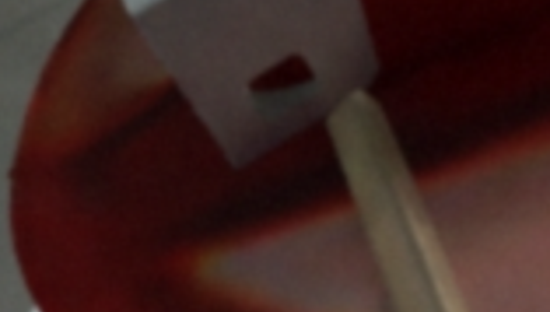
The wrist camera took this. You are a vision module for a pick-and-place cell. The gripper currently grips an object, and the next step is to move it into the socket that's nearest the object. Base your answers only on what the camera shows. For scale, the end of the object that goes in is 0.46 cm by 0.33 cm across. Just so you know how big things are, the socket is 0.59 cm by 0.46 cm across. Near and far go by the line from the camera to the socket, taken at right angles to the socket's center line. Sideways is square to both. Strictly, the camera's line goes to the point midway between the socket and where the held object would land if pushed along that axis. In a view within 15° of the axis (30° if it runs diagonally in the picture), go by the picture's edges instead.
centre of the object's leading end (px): (353, 114)
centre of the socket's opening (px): (282, 86)
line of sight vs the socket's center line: 30°
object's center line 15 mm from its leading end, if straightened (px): (405, 198)
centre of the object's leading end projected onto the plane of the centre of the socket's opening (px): (343, 98)
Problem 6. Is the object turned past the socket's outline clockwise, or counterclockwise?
counterclockwise
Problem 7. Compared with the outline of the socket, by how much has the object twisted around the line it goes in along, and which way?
Anticlockwise, 17°.
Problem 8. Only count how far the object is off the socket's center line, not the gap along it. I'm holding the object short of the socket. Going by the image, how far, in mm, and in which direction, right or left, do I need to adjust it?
4.1 mm, left
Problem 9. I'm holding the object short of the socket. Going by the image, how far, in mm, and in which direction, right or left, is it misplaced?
4.1 mm, right
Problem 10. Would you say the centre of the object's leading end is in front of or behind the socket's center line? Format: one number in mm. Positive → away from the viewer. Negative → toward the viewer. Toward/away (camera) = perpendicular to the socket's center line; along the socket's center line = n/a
4.2
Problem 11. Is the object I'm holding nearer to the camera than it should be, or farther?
It's farther than it should be.
